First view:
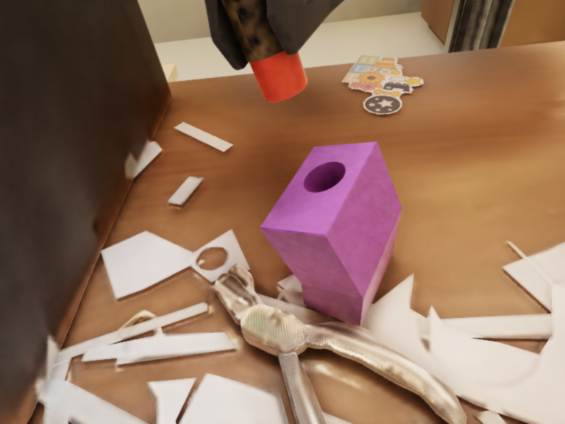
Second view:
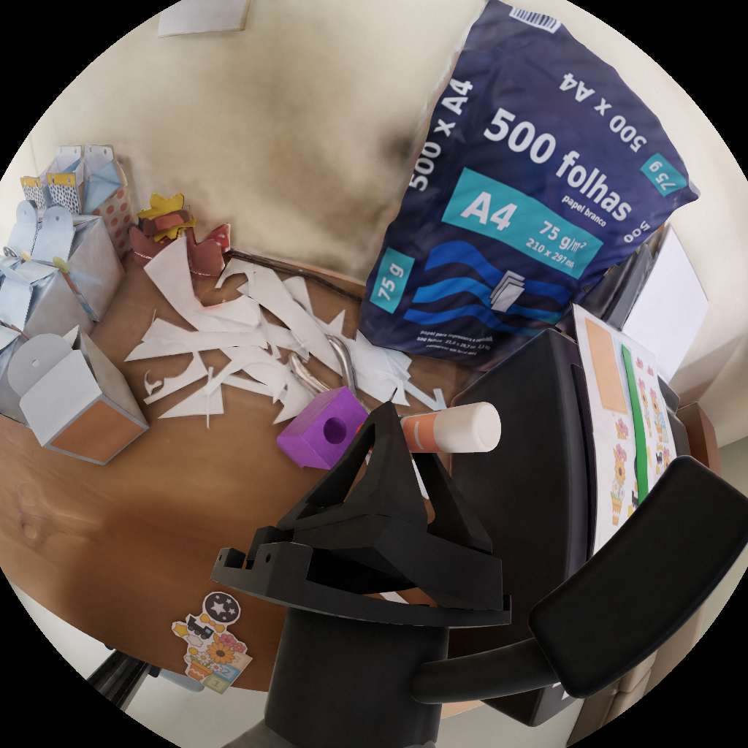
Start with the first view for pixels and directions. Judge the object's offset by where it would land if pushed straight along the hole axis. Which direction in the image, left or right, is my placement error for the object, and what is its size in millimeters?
Right, 2.1 mm
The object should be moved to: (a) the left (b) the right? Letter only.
a
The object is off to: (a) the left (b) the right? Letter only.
b
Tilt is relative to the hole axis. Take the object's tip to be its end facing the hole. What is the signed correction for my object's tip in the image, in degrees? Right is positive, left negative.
7°
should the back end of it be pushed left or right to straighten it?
left
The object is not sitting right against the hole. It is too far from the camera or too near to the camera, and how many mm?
Too far from the camera, by 4.9 mm.
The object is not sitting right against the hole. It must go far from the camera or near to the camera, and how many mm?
Near to the camera, by 4.9 mm.
